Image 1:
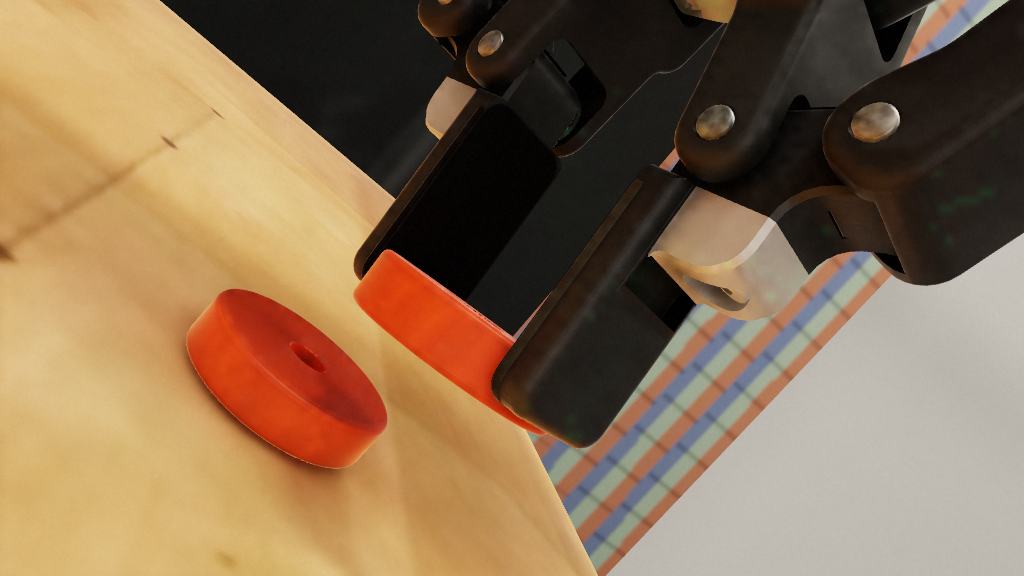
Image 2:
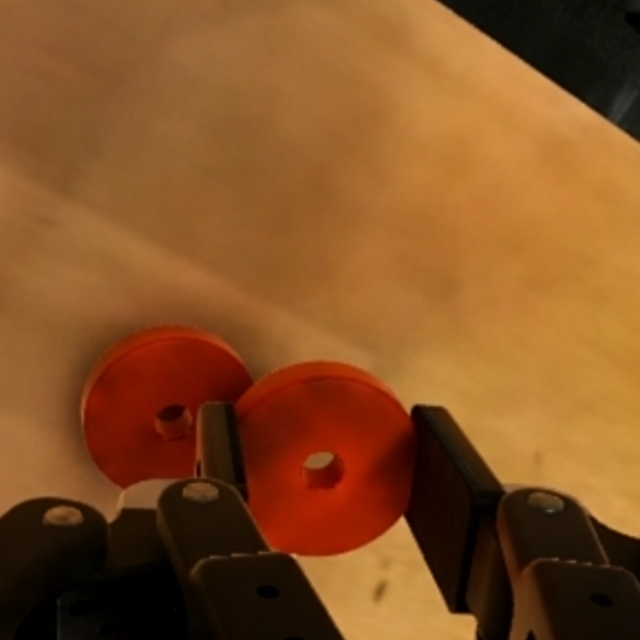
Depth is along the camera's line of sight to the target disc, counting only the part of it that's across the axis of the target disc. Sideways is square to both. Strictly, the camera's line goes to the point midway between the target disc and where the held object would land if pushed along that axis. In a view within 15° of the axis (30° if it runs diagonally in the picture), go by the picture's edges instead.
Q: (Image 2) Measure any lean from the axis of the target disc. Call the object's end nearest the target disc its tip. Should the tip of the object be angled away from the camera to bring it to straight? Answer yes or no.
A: no
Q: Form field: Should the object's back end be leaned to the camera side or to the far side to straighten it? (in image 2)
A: The back end should be leaned 5° to the far side.
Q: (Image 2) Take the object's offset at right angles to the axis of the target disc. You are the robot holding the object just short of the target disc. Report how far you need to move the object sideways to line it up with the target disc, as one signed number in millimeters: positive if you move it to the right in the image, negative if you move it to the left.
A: -22 mm
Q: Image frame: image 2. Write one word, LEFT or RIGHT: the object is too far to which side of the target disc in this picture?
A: RIGHT
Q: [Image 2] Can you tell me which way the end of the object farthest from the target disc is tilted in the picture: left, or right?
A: Left
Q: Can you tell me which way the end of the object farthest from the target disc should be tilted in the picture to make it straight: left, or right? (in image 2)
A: Right
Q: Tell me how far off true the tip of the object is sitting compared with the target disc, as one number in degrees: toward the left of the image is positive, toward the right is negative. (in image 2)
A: -7°
